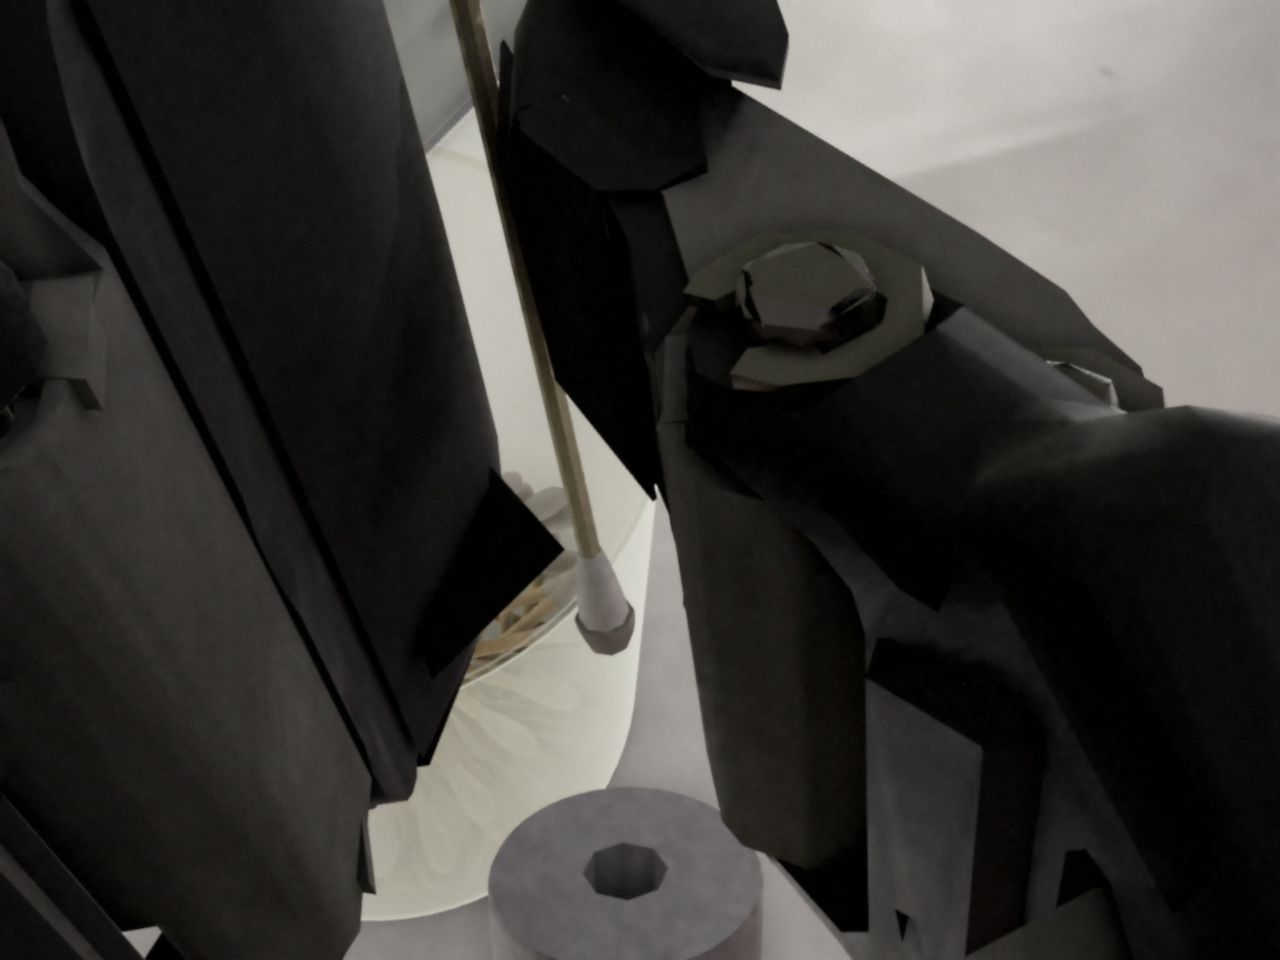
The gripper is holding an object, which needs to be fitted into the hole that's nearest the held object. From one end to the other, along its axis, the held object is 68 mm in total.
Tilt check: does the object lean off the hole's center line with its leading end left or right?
Right
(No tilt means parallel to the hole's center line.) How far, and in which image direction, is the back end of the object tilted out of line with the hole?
8° to the left
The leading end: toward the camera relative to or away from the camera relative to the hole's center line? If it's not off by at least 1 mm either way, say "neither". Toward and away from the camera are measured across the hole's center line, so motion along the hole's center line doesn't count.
Away
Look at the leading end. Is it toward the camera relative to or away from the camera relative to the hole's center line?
Away
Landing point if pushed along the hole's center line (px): [617, 844]
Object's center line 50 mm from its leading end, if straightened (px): [595, 123]
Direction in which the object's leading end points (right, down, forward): [0.14, 0.76, 0.64]
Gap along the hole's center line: 24 mm
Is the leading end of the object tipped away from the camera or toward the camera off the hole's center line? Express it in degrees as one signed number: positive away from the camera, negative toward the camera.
15
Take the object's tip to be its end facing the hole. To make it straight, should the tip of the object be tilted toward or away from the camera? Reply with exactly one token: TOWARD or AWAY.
TOWARD
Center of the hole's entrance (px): [625, 870]
